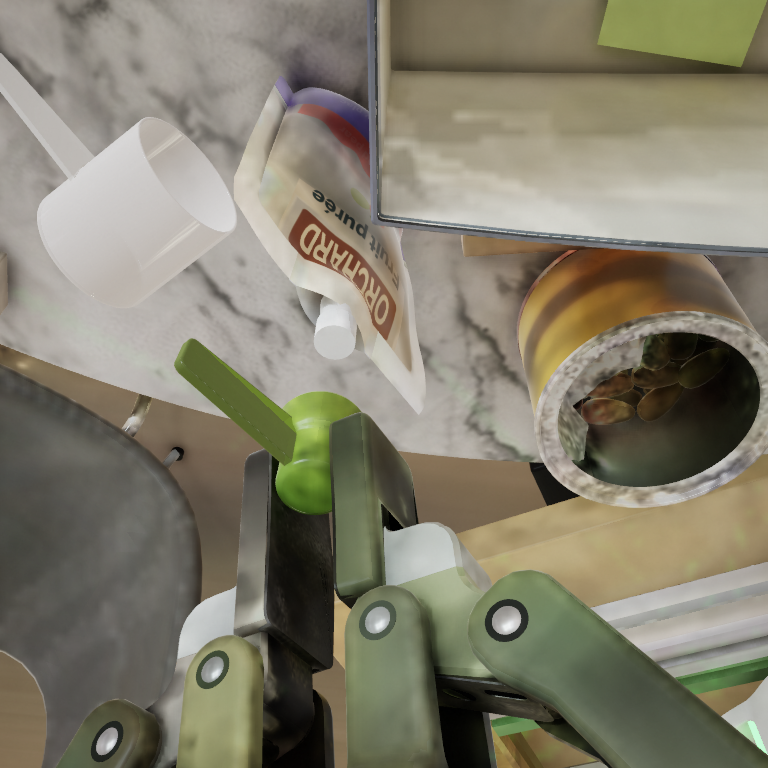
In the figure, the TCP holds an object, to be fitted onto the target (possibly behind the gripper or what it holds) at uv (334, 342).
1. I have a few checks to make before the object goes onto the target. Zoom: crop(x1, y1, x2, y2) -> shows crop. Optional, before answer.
crop(150, 220, 460, 530)
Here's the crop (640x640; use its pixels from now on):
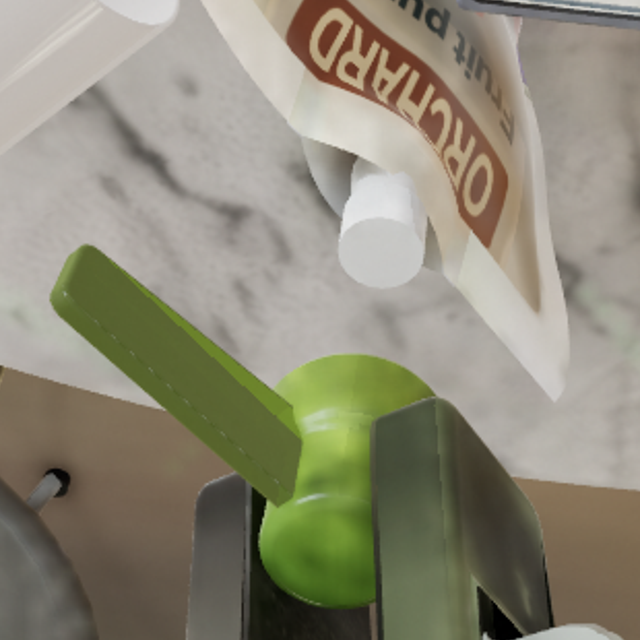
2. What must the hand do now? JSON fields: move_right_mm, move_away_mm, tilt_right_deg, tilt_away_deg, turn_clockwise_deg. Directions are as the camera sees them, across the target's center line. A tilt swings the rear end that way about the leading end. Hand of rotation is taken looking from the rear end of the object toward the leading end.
{"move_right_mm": 0.5, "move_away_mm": 3.9, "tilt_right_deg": 1, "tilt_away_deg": 5, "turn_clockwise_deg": 0}
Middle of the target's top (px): (380, 253)
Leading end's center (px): (357, 418)
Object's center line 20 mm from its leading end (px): (337, 554)
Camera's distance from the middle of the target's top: 18.6 cm
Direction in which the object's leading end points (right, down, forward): [0.02, -0.54, 0.84]
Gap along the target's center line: 33.8 mm
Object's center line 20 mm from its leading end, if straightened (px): (341, 568)
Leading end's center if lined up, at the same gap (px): (360, 449)
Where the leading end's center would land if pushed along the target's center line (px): (378, 224)
